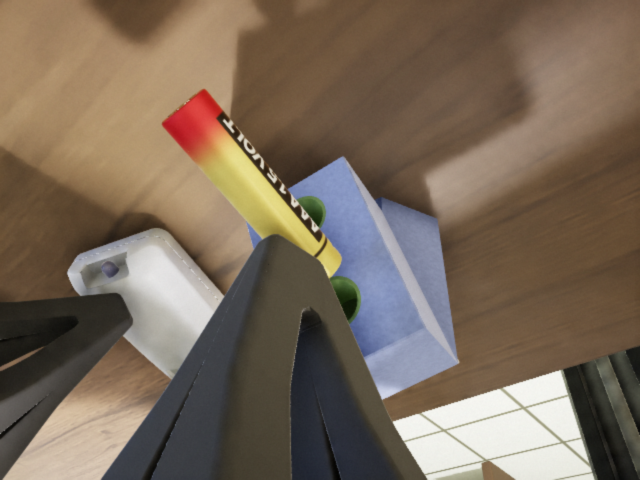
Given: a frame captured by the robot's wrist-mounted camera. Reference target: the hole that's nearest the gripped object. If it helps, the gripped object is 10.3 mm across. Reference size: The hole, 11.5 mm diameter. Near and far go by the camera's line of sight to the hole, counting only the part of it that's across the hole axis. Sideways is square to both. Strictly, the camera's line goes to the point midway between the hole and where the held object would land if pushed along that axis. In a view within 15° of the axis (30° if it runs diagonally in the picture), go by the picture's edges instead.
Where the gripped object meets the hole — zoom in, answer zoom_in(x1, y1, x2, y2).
zoom_in(180, 80, 460, 360)
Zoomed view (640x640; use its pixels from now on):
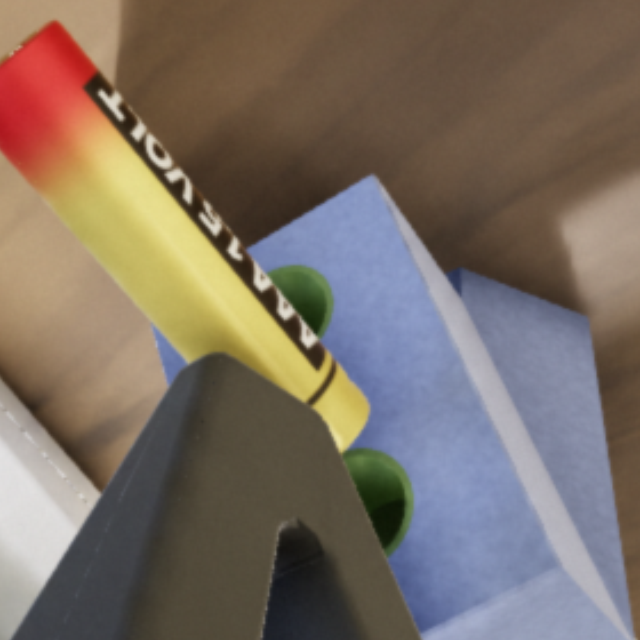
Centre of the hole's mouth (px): [351, 510]
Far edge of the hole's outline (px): [314, 478]
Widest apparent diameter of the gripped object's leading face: 109 px
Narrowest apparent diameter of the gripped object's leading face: 48 px
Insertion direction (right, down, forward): [0.43, 0.43, 0.79]
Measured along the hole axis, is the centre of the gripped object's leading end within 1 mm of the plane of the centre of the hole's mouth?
No
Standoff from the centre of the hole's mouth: 8.3 mm
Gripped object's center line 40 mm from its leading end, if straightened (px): [73, 211]
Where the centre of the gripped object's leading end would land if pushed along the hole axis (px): [367, 474]
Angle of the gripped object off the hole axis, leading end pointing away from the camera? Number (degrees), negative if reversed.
-28.6
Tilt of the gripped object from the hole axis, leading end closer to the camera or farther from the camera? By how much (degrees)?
Closer, 28.6°
